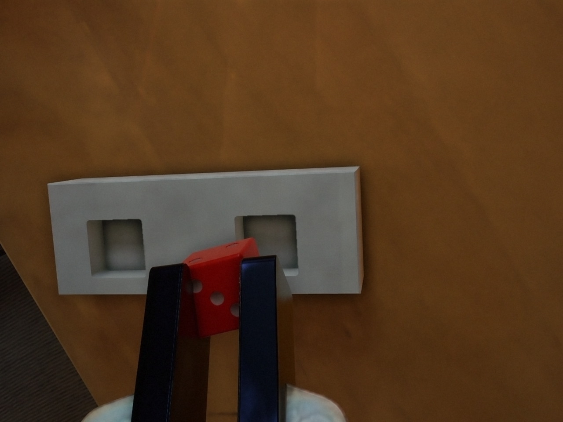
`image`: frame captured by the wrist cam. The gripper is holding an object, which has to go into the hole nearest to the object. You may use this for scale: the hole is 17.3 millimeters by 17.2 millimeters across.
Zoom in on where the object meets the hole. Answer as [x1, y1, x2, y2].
[200, 170, 360, 330]
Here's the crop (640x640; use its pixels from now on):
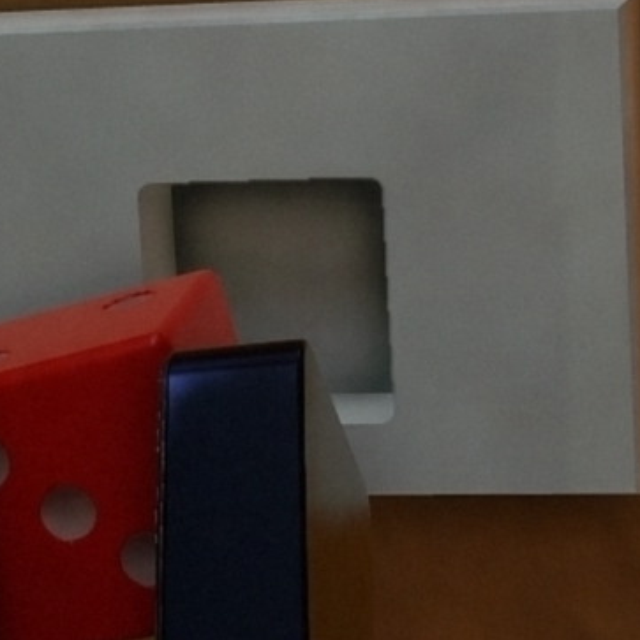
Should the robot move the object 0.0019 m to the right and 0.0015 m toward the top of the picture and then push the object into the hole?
Not yet. Tilt the object's back end 3 degrees to the left and 3 degrees toward the top of the picture, pivoting on its leading end. Twist it 13 degrees clockwise, as seen from its back end. Then make that move, and push it straight in.
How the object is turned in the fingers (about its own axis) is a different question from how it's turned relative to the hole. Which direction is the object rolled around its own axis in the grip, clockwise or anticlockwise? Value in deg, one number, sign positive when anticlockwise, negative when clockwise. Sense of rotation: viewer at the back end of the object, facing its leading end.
9
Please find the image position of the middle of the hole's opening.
(265, 303)
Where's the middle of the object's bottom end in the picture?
(128, 424)
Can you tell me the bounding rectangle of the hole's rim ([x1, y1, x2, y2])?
[136, 176, 394, 425]
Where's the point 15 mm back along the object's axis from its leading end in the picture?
(66, 508)
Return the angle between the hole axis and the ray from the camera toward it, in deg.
16 degrees
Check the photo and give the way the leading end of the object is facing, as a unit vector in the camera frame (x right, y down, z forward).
[0.13, -0.18, 0.98]
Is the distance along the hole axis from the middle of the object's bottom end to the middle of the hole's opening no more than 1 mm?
No
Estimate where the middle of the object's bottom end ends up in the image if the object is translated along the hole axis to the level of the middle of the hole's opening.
(238, 324)
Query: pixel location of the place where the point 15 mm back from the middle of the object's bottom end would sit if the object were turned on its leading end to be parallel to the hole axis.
(51, 495)
